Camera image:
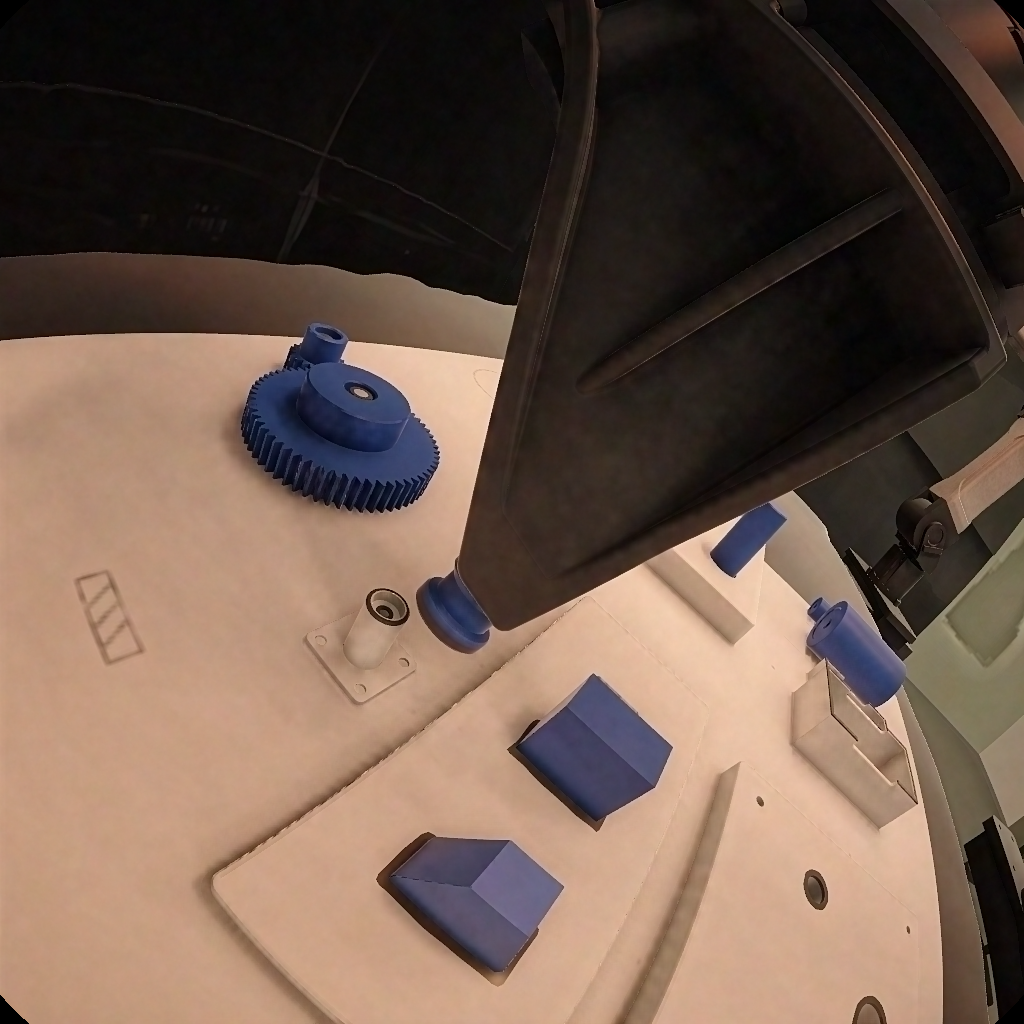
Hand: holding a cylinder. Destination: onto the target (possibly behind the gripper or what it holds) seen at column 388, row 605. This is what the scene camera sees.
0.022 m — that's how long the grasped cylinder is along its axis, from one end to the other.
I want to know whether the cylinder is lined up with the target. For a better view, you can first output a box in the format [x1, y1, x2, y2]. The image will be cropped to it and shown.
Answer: [290, 530, 520, 760]
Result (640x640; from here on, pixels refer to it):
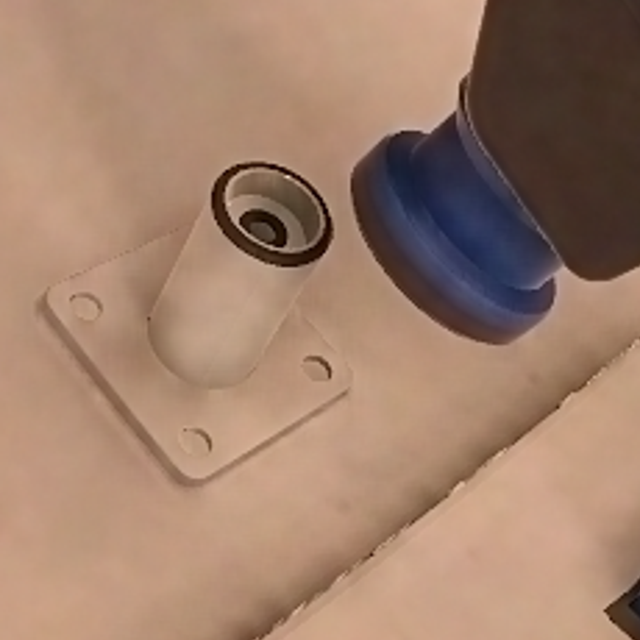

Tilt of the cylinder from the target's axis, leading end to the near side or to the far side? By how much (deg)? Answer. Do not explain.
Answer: near side, 15°

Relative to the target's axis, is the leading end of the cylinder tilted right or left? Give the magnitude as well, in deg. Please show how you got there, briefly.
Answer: Leading end at (436, 252)
10 mm back along its center line: (551, 150)
If it were straight, that would be at (510, 146)
The difference has a component of 39.9 px right
At about 17.31 px/mm, that's 39.9 / 17.31 = 2.3 mm
Its tail end leans asin(2.3 / 10) = 13° that way, so its leading end points left
Answer: left, 13°

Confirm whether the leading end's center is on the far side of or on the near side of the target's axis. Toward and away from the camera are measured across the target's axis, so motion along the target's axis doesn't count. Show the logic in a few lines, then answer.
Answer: Leading end at (436, 252), target at (275, 208)
Gap along the axis ≈ 5.2 mm
Pushed straight on, it lands at (401, 301)
Its miss has a component of 10.0 px to the near side
Scale that way ≈ 10.98 px/mm
Offset = 10.0 / 10.98 = 0.9 mm
Answer: near side
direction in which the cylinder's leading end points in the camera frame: [-0.72, 0.67, 0.19]
